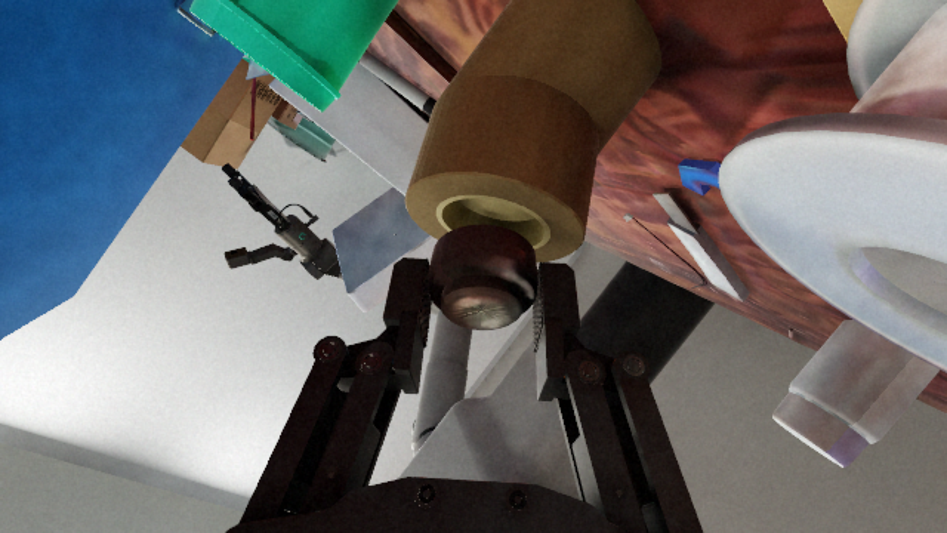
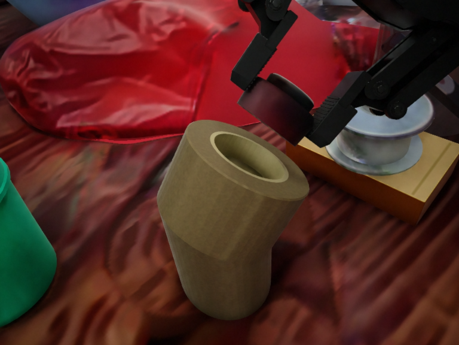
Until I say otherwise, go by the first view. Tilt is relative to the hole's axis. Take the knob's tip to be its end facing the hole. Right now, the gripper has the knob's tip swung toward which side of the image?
Left
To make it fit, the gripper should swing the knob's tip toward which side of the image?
Right
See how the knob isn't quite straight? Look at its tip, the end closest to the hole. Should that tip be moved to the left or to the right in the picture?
Right
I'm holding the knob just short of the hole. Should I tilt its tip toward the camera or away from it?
Toward the camera.
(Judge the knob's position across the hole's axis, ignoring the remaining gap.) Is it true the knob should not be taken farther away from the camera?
No
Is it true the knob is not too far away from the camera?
Yes
